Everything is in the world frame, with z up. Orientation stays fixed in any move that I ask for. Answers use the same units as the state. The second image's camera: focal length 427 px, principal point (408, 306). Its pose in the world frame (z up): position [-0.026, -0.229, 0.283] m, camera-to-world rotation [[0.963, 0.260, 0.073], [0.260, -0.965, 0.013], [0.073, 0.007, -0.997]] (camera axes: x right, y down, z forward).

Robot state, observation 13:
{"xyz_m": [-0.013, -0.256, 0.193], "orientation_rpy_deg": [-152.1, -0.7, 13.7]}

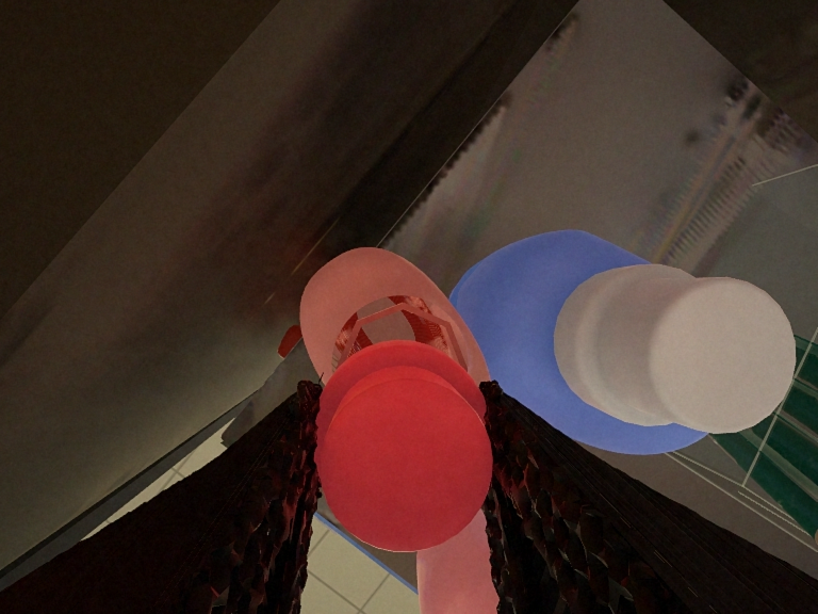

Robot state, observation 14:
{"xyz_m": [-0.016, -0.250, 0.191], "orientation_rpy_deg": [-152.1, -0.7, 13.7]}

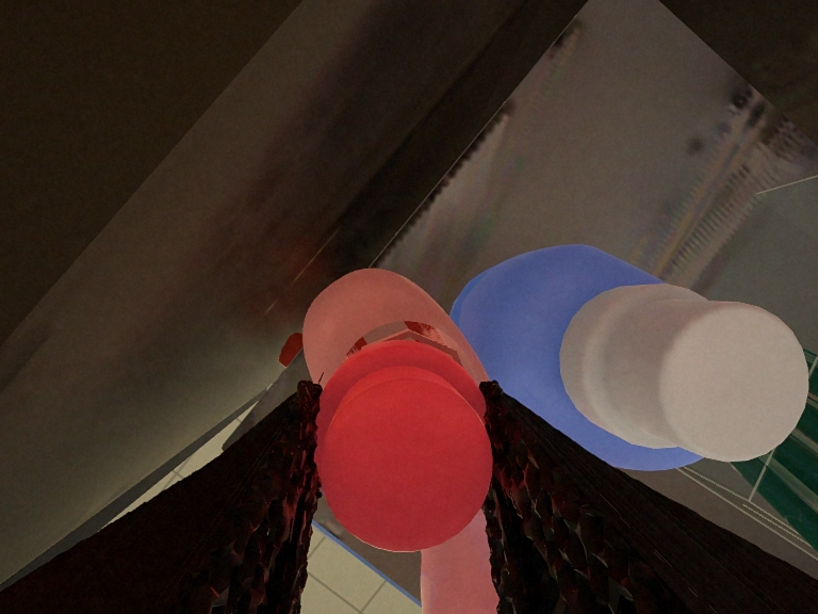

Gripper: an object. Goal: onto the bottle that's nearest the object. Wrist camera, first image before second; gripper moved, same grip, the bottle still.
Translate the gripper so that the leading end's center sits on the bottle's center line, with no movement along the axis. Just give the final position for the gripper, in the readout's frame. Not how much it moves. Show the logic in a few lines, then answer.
Now at [-0.016, -0.250, 0.191]
Move by [0.001, 0.005, 0.000]
x: -0.016 + 0.001 = -0.015
y: -0.250 + 0.005 = -0.245
z: 0.191 + 0.000 = 0.191
Answer: [-0.015, -0.245, 0.191]

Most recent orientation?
[-152.1, -0.7, 13.7]

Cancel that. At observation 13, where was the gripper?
[-0.013, -0.256, 0.193]
